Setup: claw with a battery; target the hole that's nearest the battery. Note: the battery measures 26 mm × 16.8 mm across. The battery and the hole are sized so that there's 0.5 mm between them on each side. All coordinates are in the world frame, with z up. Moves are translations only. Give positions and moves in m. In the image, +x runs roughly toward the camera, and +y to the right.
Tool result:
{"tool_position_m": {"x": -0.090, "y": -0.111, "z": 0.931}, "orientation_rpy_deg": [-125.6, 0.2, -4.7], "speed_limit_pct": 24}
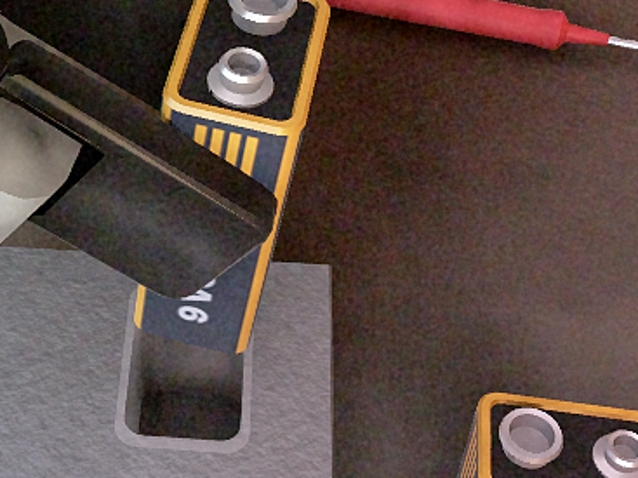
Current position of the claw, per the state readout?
{"x": -0.090, "y": -0.111, "z": 0.931}
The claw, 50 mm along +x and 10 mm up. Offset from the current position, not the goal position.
{"x": 0.050, "y": 0.000, "z": 0.010}
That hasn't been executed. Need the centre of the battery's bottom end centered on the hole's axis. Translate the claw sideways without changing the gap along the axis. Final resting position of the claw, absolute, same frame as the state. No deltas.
{"x": -0.090, "y": -0.114, "z": 0.931}
